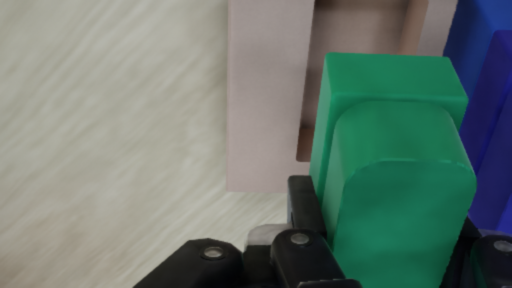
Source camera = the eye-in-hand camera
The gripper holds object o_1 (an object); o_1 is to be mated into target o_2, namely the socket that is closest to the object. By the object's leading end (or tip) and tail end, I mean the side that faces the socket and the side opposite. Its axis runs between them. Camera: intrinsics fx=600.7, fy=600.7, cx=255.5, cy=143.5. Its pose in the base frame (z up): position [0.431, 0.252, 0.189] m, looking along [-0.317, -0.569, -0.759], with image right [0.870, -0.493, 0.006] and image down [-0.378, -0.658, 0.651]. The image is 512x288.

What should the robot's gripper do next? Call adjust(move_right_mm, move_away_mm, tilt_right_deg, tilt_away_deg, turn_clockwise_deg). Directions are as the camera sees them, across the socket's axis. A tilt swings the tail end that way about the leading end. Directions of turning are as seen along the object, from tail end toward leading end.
adjust(0.4, 0.2, 0, 1, 0)

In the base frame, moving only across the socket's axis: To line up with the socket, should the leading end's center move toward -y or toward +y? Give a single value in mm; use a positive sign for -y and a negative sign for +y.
0.3

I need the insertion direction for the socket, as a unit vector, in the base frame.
[0.00, 0.00, -1.00]

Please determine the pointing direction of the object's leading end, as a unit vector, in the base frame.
[0.00, -0.02, -1.00]
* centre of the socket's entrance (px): (355, 89)
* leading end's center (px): (367, 149)
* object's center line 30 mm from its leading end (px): (384, 229)
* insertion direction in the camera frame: [-0.01, -0.65, 0.76]
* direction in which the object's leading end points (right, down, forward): [0.01, -0.64, 0.77]
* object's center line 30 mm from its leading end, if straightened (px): (385, 230)
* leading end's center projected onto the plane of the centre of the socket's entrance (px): (354, 89)
